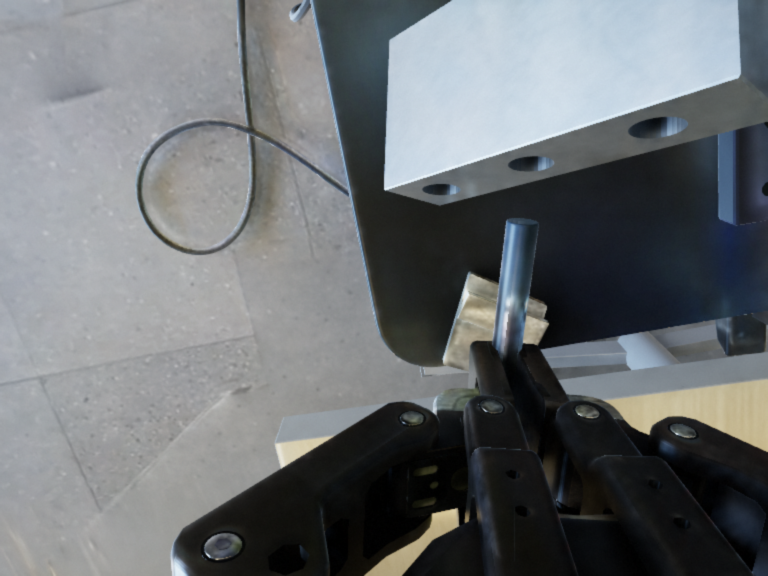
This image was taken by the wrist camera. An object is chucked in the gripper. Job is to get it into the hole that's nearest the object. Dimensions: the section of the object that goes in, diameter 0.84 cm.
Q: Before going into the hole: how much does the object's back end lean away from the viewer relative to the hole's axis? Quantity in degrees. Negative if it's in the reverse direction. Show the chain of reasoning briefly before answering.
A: If it were straight, the object would be seen about 76° from end-on
It's seen about 102° from end-on
Its back end leans 102 - 76 = 26° away from the viewer, so its leading end points toward the viewer
Final answer: 26
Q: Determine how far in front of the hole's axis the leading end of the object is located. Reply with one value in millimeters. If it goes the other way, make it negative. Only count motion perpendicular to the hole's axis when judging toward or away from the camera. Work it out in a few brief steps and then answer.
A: Leading end at (522,221), hole at (530,164)
Gap along the axis ≈ 16.0 mm
Pushed straight in, it lands at (523,162)
Its miss has a component of 2.2 px toward the viewer
Scale that way ≈ 1.27 px/mm
Offset = 2.2 / 1.27 = 1.7 mm
Final answer: 1.7
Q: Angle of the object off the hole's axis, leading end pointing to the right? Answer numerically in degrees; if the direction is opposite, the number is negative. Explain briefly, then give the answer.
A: Leading end at (522,221)
30 mm back along its center line: (509,326)
If it were straight, that would be at (521,335)
The difference has a component of 13.4 px to the left
At about 3.82 px/mm, that's 13.4 / 3.82 = 3.5 mm
Its back end leans asin(3.5 / 30) = 7° that way, so its leading end points to the right
Final answer: 7
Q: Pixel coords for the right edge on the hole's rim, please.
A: (554,163)
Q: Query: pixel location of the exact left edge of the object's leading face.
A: (506,219)
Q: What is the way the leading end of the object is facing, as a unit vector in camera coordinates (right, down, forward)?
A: [0.04, -0.94, -0.34]
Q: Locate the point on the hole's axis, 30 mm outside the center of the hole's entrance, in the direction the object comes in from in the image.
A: (530,274)
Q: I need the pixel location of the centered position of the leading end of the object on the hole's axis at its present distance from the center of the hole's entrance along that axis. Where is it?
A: (530,222)
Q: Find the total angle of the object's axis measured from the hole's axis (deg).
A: 27
